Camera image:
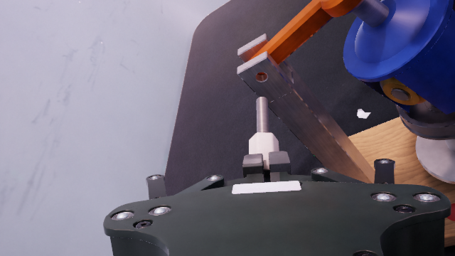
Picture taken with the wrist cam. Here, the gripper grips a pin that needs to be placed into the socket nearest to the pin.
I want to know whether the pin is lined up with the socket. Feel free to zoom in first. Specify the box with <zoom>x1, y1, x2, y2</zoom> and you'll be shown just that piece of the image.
<zoom>220, 70, 320, 170</zoom>
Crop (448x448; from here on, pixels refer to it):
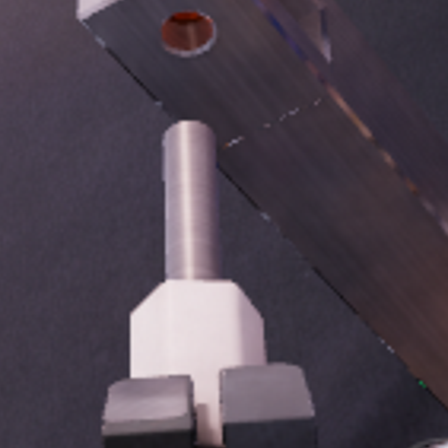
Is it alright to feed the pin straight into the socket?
Yes. It's lined up and straight, so push it straight in.
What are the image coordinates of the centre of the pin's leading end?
[189, 133]
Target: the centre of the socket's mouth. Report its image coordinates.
[187, 32]
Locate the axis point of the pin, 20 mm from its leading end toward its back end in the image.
[193, 259]
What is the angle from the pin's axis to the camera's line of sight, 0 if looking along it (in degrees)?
44 degrees
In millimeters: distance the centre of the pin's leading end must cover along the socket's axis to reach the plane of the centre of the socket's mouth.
18 mm
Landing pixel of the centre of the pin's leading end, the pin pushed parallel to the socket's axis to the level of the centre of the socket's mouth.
[186, 31]
